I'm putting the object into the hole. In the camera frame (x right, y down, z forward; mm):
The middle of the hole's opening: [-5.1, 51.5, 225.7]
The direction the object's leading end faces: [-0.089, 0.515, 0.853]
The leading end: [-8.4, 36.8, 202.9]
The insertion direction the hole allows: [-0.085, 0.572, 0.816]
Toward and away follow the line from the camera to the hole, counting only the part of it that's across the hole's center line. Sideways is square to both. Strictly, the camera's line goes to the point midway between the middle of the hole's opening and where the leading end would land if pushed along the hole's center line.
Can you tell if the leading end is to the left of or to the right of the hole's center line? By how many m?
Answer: left, 0.005 m

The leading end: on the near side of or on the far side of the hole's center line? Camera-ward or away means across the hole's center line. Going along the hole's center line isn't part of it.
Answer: near side

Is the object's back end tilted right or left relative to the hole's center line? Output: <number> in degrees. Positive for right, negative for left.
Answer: 1

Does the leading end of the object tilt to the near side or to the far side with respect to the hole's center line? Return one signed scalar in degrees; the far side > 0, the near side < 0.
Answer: 4
